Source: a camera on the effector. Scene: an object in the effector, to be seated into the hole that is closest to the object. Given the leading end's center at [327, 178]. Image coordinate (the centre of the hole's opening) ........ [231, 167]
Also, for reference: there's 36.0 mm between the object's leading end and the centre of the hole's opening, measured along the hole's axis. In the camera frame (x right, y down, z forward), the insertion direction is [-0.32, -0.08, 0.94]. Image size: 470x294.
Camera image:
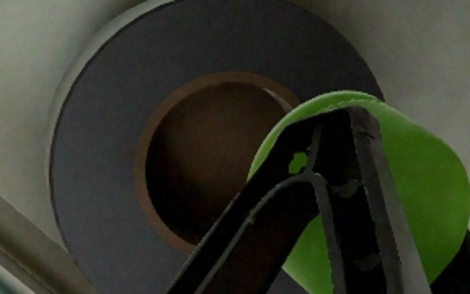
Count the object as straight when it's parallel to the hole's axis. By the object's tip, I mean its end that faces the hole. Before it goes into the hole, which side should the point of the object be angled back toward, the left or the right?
It should be angled back toward the right.
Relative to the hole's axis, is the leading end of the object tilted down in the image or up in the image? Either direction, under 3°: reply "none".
Up
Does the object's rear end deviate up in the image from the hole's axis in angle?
No
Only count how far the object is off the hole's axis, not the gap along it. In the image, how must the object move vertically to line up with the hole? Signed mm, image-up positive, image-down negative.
-4 mm
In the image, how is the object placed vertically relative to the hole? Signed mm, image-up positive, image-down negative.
+4 mm
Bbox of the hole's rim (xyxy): [145, 82, 312, 251]
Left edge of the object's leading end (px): [243, 195]
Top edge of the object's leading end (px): [340, 89]
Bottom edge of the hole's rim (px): [232, 251]
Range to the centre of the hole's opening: 19.6 cm
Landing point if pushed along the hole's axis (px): [269, 143]
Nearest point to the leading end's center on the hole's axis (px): [281, 207]
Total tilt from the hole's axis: 20°
